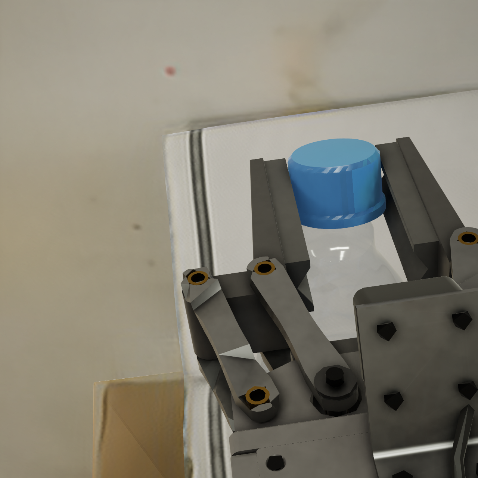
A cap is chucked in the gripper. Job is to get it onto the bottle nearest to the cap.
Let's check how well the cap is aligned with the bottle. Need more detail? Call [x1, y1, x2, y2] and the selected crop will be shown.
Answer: [220, 100, 420, 300]
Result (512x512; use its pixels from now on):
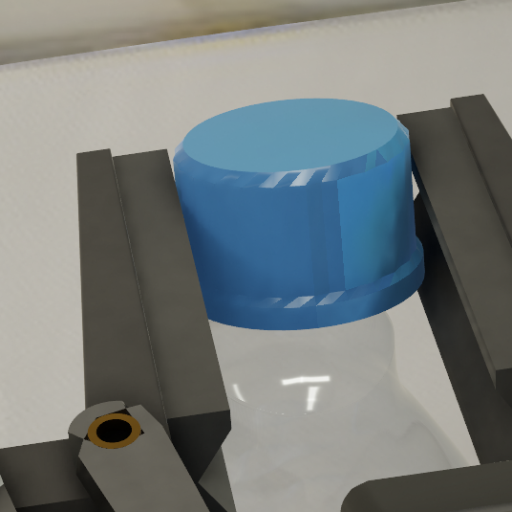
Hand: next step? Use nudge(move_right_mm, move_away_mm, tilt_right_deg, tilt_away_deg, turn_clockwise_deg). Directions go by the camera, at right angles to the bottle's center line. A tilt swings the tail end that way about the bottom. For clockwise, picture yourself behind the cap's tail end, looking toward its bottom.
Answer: nudge(-1.2, -4.8, 0, -22, 0)
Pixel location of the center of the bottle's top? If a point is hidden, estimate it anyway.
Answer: [297, 341]
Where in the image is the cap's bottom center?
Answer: [302, 280]
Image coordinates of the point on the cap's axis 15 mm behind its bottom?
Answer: [293, 175]
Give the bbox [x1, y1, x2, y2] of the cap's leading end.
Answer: [181, 233, 424, 331]
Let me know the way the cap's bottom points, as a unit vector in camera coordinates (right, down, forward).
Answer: [0.12, 0.90, 0.41]
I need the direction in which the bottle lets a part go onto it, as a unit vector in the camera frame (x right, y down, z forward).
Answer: [0.13, 0.68, 0.72]
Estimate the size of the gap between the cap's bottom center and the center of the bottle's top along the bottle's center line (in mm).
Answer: 6.7
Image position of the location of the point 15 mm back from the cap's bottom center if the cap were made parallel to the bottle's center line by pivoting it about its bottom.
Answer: [295, 198]
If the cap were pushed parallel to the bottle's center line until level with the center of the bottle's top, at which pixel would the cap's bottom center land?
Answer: [304, 314]
